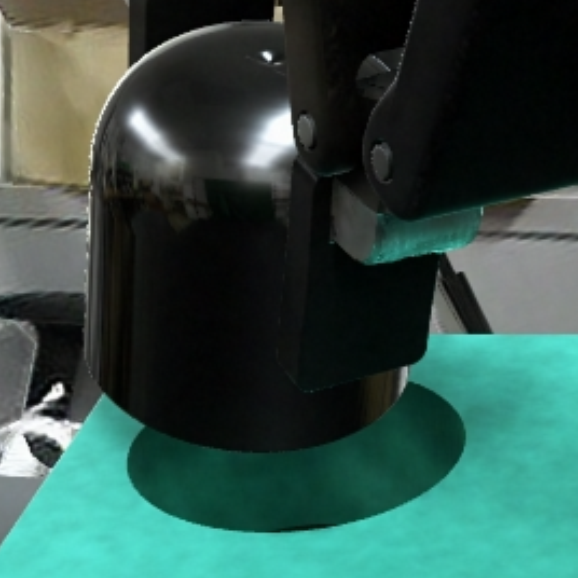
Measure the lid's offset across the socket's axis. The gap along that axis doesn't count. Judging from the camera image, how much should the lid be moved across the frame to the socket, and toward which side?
5.8 mm toward the right

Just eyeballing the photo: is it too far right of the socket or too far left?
It's too far left.

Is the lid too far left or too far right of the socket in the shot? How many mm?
Left, 5.8 mm

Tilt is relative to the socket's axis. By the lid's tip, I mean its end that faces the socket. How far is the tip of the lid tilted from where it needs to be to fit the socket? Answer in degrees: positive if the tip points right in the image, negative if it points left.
-9°

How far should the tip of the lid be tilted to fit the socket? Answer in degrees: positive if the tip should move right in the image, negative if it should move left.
+9°

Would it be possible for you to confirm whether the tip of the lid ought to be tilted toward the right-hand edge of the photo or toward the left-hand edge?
It ought to be tilted toward the right-hand edge.

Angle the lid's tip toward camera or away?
toward

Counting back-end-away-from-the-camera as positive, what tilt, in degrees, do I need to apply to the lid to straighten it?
13 degrees

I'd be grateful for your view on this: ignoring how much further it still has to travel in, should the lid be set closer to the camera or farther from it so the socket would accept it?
closer

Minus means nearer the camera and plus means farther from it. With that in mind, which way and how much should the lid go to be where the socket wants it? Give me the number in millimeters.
-11.3 mm
